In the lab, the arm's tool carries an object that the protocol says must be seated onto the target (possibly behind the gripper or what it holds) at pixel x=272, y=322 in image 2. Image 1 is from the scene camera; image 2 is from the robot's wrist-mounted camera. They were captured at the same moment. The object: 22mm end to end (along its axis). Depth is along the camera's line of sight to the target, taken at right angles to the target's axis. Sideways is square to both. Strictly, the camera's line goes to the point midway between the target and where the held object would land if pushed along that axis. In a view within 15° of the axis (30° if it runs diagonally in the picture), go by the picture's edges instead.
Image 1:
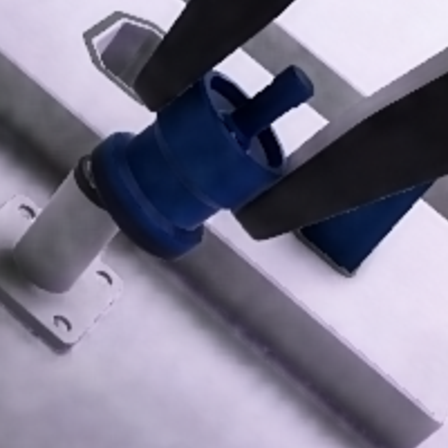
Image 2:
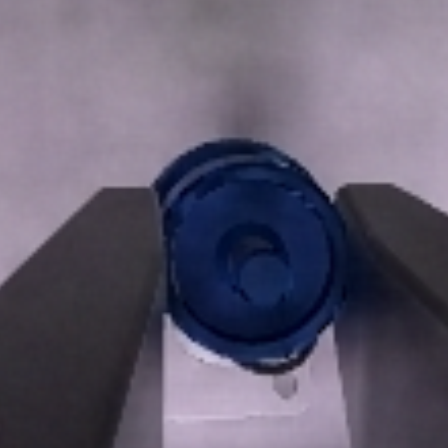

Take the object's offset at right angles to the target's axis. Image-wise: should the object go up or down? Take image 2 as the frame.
Down
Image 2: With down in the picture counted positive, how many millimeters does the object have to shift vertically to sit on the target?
7 mm
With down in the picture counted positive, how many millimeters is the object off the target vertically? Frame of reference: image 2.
-7 mm
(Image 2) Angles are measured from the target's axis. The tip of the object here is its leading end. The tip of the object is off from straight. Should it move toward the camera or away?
toward
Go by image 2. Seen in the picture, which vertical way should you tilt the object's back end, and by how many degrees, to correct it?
Up, 9°
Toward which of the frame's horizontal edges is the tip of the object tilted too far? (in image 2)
Toward the top edge
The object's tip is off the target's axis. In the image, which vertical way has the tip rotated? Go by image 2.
Up
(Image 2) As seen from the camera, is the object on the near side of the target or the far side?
near
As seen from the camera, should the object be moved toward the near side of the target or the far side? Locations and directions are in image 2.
far
